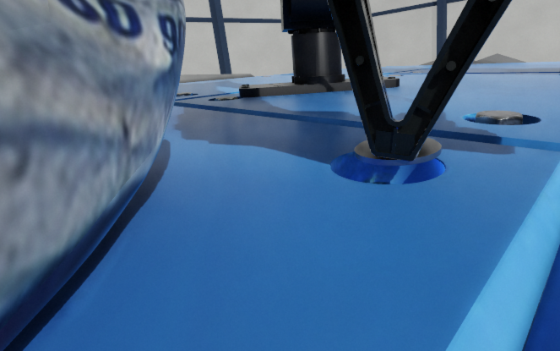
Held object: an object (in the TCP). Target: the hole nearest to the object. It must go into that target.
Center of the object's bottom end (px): [396, 152]
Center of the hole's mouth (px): [386, 163]
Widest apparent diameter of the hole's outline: 115 px
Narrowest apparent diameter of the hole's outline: 35 px
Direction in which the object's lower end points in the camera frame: [0.11, 0.96, 0.26]
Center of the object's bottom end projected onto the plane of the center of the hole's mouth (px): [396, 163]

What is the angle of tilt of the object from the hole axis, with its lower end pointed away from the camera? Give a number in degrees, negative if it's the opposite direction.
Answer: 1

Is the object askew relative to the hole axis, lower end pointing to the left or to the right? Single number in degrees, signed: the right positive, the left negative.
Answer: 3

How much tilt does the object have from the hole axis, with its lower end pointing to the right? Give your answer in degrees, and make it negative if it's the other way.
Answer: 3

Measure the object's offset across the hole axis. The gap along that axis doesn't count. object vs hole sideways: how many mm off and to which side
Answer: 4 mm, right

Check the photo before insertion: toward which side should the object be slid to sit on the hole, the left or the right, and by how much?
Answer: The left, 4 mm
